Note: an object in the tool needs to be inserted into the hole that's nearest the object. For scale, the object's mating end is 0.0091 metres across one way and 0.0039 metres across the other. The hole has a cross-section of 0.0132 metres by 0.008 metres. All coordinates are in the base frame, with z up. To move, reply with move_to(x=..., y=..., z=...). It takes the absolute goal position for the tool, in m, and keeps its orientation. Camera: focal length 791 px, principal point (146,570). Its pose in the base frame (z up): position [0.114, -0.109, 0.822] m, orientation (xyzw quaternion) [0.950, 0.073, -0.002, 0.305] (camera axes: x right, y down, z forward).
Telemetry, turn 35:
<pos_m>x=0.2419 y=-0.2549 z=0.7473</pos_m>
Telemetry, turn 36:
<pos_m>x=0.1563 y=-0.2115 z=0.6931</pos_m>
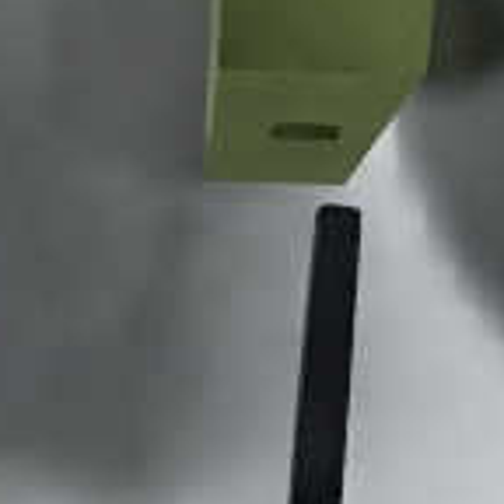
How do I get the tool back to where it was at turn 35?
move_to(x=0.2419, y=-0.2549, z=0.7473)
